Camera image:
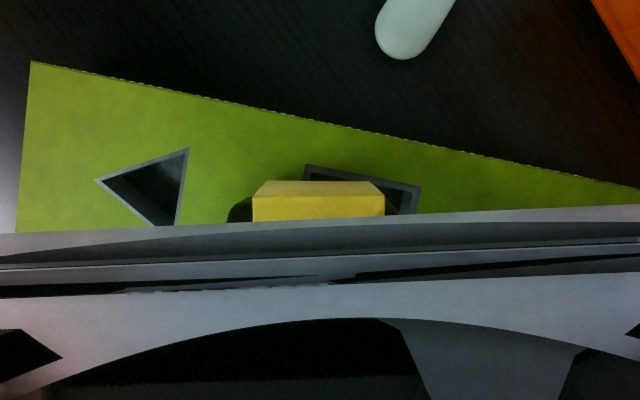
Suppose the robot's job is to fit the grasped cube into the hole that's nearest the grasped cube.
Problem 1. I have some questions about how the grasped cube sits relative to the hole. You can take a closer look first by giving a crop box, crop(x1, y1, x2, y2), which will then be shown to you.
crop(160, 40, 460, 340)
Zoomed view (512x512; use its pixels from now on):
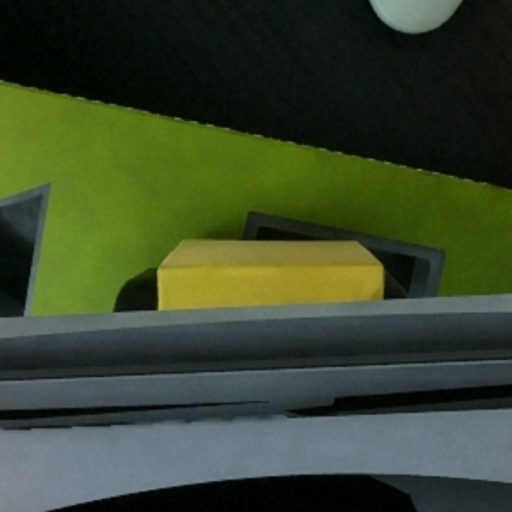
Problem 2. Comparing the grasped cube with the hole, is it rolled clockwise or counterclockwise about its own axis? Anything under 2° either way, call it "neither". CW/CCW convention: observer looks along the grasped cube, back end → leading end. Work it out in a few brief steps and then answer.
Across its leading end, its midline runs from (182, 325) to (360, 325)
Matched to the hole, that would run from (184, 308) to (358, 342)
So it's rolled about 11° counterclockwise
Final answer: Counterclockwise
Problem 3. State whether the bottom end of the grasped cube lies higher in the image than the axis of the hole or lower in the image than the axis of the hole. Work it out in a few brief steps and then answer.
Leading end at (271, 325), hole at (327, 327)
Gap along the axis ≈ 3.3 mm
Pushed straight in, it lands at (271, 321)
Its miss has a component of 6.3 px up in the image
Scale that way ≈ 4.94 px/mm
Offset = 6.3 / 4.94 = 1.3 mm
Final answer: Higher
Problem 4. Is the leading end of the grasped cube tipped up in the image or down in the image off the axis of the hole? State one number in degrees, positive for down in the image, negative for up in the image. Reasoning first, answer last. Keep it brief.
Leading end at (271, 325)
10 mm back along its center line: (272, 338)
If it were straight, that would be at (271, 339)
The difference has a component of 0.9 px up in the image
At about 5.39 px/mm, that's 0.9 / 5.39 = 0.2 mm
Its back end leans asin(0.2 / 10) = 1° that way, so its leading end points down in the image
Final answer: +1
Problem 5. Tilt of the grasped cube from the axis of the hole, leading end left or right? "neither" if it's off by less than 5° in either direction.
neither
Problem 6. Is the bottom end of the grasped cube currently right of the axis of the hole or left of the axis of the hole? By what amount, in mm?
Left, 11.0 mm
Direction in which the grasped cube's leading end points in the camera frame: [-0.01, -0.16, 0.99]
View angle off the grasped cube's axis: 13°
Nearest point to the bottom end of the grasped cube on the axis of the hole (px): (329, 332)
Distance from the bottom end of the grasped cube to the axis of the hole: 11.1 mm
